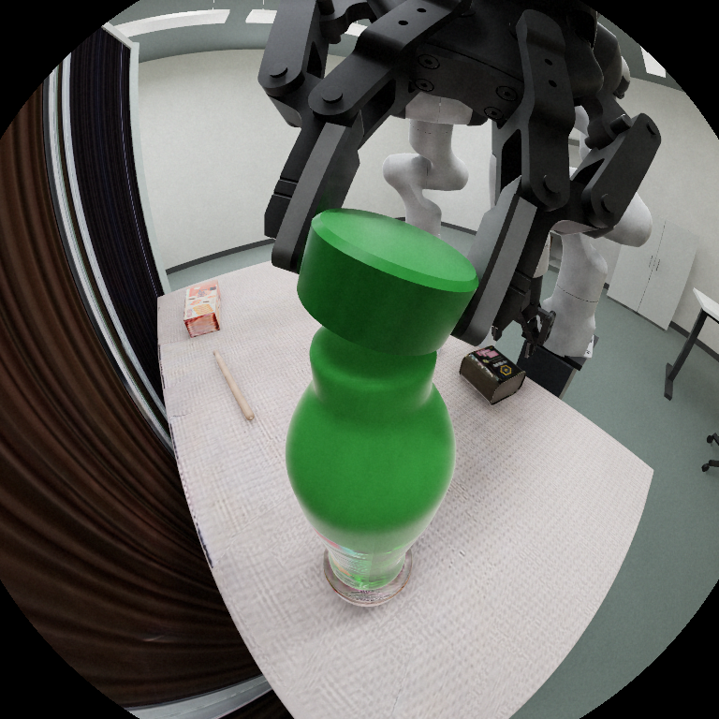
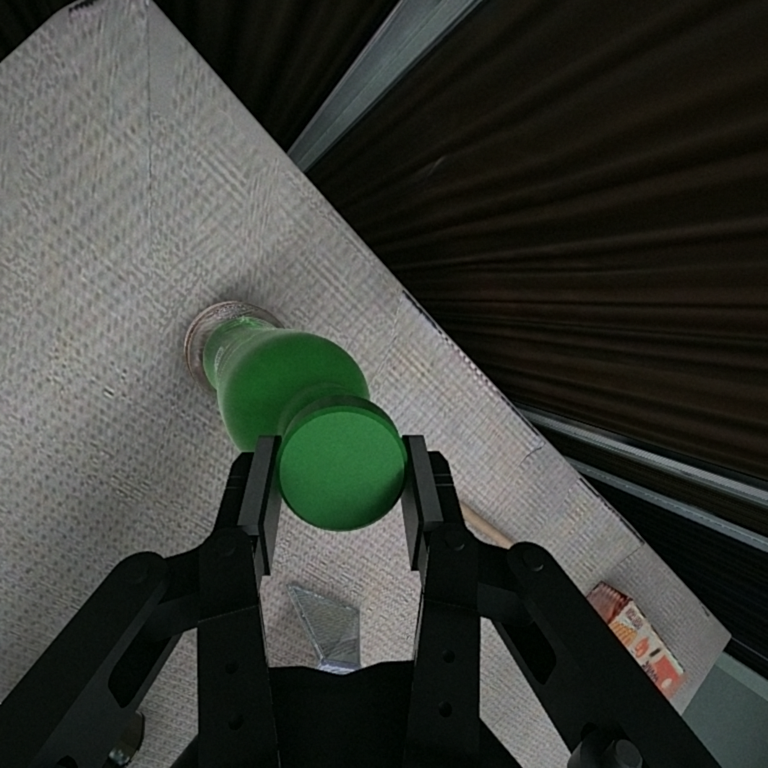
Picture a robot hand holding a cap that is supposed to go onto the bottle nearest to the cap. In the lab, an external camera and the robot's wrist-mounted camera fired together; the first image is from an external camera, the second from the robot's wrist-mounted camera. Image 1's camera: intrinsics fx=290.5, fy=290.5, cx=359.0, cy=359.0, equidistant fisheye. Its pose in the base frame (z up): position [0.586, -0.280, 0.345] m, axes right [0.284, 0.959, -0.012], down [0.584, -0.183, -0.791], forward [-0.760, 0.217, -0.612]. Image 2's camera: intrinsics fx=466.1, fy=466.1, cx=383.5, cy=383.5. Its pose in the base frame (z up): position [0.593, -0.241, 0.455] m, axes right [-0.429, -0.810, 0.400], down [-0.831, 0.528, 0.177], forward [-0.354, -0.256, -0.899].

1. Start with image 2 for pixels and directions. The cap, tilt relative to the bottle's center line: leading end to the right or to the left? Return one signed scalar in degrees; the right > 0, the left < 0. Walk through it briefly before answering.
Leading end at (342, 452)
10 mm back along its center line: (342, 463)
If it were straight, that would be at (352, 462)
The difference has a component of 9.5 px to the left
At about 3.04 px/mm, that's 9.5 / 3.04 = 3.1 mm
Its back end leans asin(3.1 / 10) = 18° that way, so its leading end points to the right
=> 18
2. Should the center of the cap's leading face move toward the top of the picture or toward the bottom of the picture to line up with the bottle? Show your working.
Leading end at (342, 452), bottle at (333, 436)
Gap along the axis ≈ 10.1 mm
Pushed straight on, it lands at (333, 444)
Its miss has a component of 8.1 px toward the bottom of the picture
Scale that way ≈ 2.71 px/mm
Offset = 8.1 / 2.71 = 3.0 mm
=> Up
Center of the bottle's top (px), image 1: (373, 340)
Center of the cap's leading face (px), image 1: (376, 300)
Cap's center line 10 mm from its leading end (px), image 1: (390, 265)
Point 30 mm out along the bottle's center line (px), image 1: (374, 224)
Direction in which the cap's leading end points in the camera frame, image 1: [-0.29, 0.71, 0.64]
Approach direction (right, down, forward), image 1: [0.01, 0.79, 0.61]
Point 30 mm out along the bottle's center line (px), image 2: (364, 464)
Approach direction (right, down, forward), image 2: [-0.40, -0.18, 0.90]
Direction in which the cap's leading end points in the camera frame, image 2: [-0.09, -0.19, 0.98]
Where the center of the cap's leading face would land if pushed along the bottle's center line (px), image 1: (375, 334)
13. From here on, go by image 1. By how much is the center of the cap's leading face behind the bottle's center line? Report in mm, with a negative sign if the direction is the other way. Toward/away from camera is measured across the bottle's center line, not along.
2.9
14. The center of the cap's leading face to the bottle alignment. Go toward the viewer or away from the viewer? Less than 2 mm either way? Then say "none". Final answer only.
Toward
